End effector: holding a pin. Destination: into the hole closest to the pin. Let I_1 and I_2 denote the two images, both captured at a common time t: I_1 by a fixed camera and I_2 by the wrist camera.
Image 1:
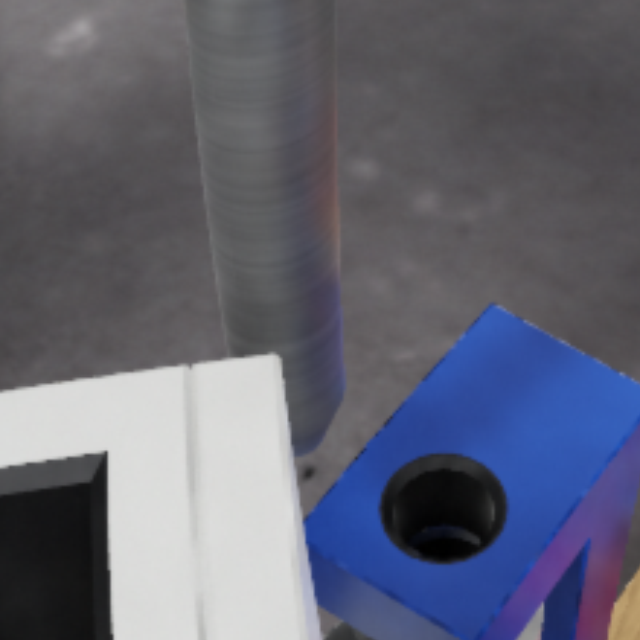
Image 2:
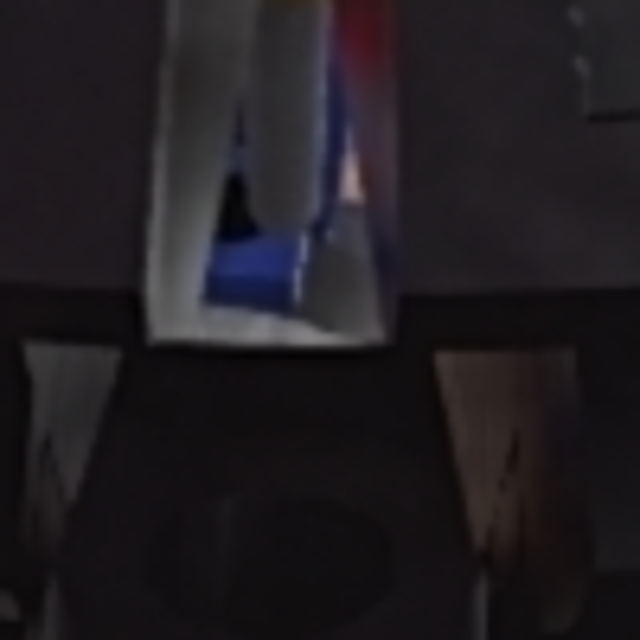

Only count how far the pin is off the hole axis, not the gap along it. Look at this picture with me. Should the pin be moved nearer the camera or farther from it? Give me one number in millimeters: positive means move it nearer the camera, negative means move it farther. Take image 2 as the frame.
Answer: -8 mm
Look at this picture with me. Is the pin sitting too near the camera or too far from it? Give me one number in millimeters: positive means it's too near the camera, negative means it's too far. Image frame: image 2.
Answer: +8 mm
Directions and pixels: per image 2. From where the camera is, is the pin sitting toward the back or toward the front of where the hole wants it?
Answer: front
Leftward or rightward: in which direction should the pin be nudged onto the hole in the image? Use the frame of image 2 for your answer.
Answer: Leftward
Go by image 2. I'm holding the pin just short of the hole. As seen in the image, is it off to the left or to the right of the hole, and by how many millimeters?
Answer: To the right, 5 mm
